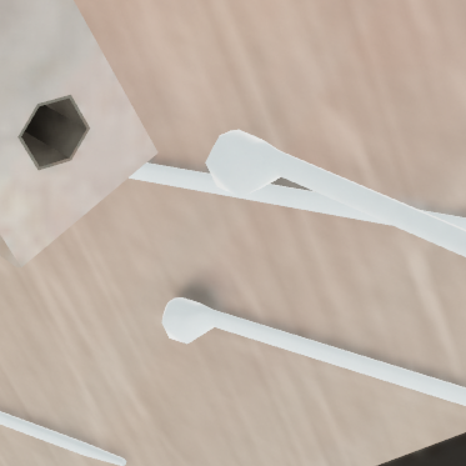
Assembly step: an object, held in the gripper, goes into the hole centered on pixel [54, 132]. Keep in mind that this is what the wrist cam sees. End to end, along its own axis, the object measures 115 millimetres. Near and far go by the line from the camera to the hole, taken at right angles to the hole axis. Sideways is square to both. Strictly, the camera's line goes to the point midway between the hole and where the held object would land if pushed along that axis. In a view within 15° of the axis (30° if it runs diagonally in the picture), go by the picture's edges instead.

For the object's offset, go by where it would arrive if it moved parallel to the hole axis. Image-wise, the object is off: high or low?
High
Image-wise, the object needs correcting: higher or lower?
Lower
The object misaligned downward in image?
No
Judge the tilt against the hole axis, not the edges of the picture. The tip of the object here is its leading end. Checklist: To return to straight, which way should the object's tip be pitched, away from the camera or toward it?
The tip should be pitched 7° away from the camera.
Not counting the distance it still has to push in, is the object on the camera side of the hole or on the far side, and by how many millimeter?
On the far side, 9.6 mm.
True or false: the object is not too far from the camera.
False
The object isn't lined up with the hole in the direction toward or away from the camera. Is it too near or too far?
Too far
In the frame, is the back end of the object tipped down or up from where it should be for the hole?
up
